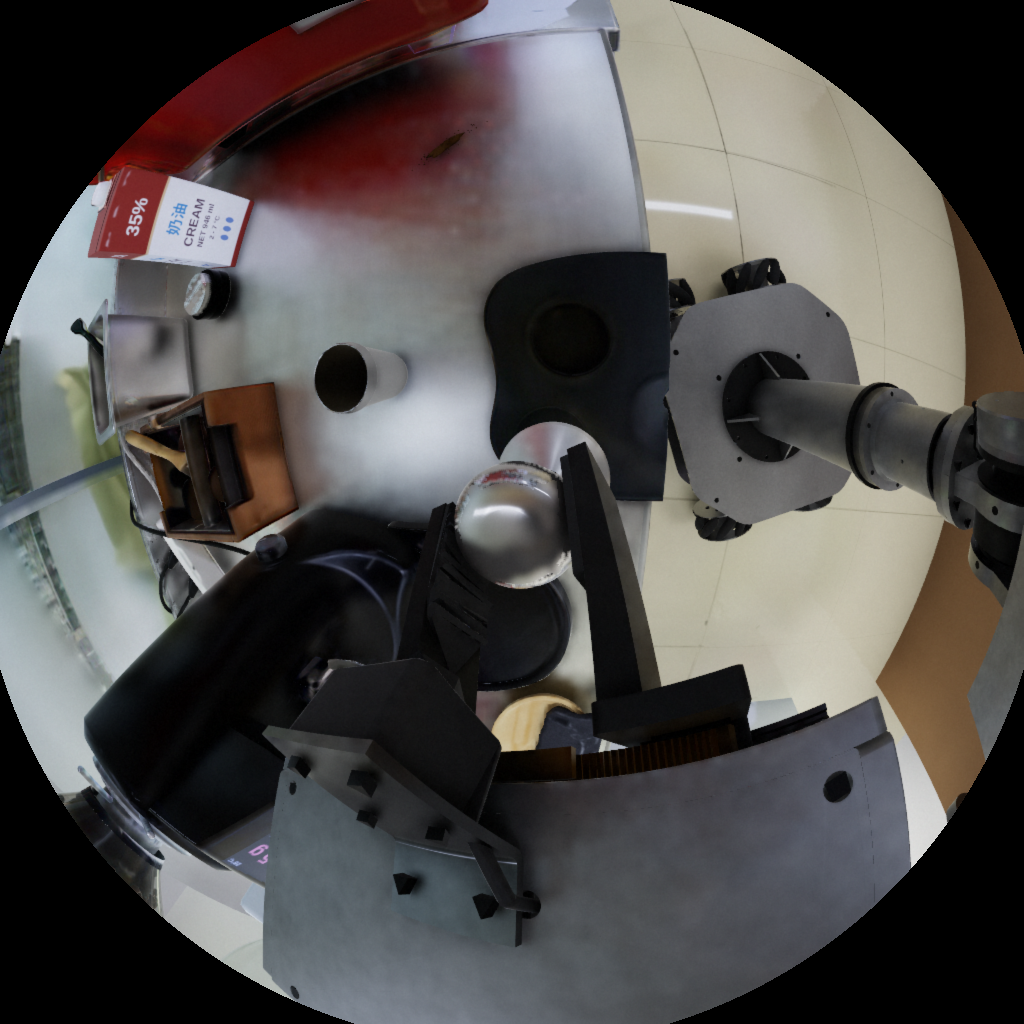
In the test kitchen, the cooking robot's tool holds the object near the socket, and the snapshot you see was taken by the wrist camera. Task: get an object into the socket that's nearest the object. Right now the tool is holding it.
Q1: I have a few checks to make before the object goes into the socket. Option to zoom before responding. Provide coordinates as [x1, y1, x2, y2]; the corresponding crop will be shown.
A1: [420, 360, 710, 650]
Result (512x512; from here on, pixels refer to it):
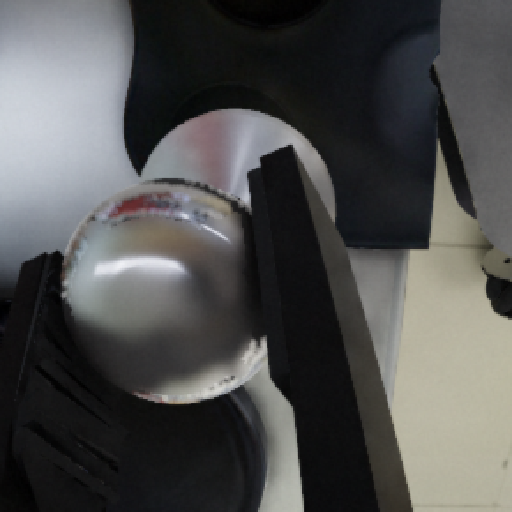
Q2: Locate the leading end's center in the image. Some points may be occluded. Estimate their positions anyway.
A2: [236, 208]
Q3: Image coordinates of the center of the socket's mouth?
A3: [231, 151]
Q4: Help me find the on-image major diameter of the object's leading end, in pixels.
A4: 197 px
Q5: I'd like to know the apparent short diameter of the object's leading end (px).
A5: 188 px
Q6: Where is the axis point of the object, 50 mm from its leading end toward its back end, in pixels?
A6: [199, 257]
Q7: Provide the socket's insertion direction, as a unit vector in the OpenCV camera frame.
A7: [0.21, -0.35, 0.91]
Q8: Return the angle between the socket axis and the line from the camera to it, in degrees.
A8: 12 degrees
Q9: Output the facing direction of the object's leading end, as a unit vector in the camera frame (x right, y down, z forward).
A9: [0.27, -0.30, 0.91]
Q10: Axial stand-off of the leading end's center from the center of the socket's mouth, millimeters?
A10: Can't tell exactly when looking along the axis: probably 98 to 130 mm. A look from the side would settle it.
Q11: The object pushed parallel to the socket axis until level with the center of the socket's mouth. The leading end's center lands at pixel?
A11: [261, 142]
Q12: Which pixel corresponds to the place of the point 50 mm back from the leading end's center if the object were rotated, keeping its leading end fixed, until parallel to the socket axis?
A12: [213, 267]
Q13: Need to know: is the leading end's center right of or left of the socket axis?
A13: right
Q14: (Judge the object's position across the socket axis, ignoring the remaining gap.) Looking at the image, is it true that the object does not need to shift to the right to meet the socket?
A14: Yes
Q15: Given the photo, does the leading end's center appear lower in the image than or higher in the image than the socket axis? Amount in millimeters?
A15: higher, 5 mm
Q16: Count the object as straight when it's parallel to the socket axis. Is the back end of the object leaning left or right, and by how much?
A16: Left, 4°
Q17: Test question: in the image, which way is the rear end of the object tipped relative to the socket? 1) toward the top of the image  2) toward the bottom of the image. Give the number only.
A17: 1
